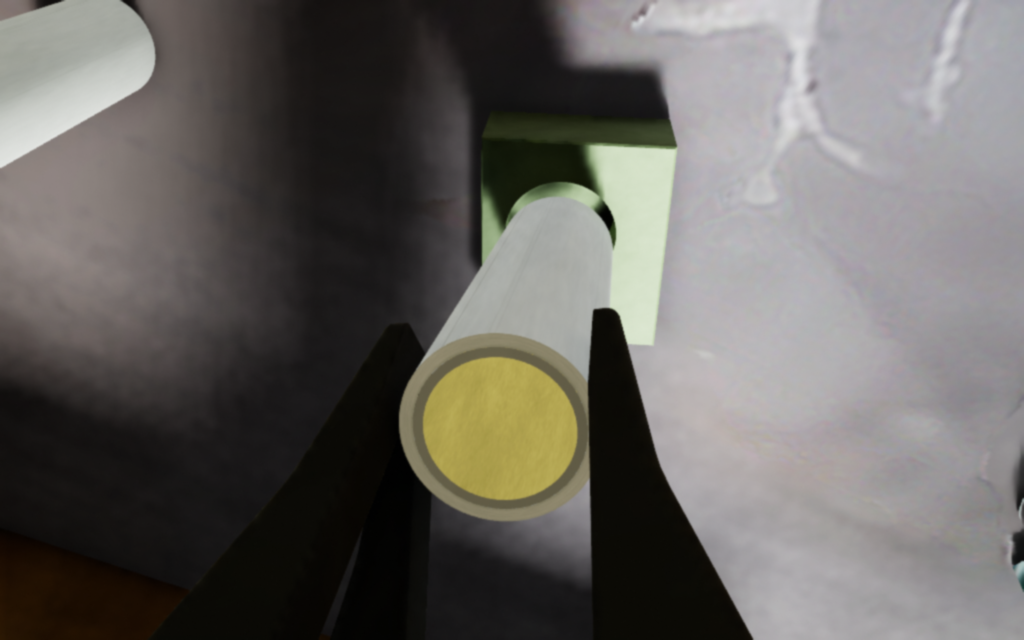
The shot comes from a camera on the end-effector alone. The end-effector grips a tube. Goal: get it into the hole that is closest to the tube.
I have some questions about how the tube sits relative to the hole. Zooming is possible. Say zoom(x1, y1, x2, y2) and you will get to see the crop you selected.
zoom(320, 160, 800, 640)
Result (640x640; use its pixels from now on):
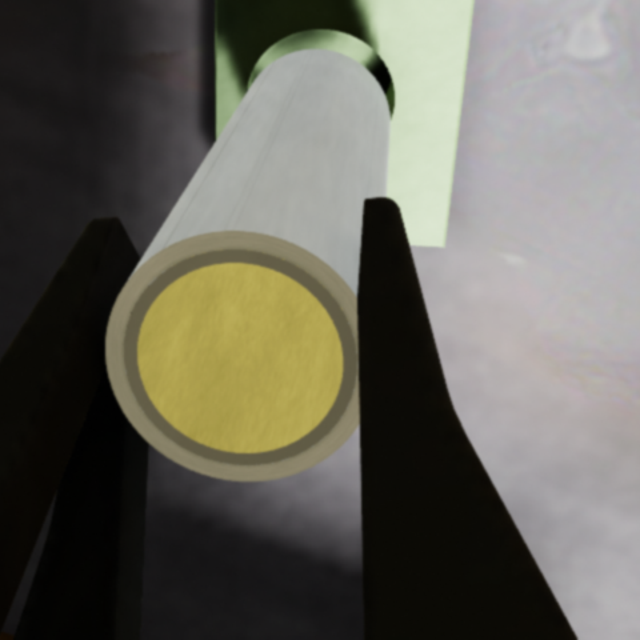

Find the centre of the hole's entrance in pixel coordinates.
(320, 99)

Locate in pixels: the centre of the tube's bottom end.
(315, 122)

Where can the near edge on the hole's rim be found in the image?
(326, 29)

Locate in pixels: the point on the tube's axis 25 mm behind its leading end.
(305, 155)

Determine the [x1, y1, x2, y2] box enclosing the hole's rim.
[246, 29, 395, 165]

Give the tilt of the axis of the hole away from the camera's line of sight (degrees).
24°

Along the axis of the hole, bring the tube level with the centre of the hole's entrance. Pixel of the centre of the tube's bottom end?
(317, 100)

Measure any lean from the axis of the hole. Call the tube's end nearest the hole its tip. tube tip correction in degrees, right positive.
-3

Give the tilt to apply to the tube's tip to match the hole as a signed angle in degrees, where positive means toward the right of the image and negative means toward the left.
-3°

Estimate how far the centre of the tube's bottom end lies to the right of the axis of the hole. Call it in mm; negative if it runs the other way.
-0.6

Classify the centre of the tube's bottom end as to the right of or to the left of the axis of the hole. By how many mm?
Left, 0.6 mm

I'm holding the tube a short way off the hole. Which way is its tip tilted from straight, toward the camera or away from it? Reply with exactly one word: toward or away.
away

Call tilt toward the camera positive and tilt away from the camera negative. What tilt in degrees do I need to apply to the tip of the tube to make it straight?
+11°
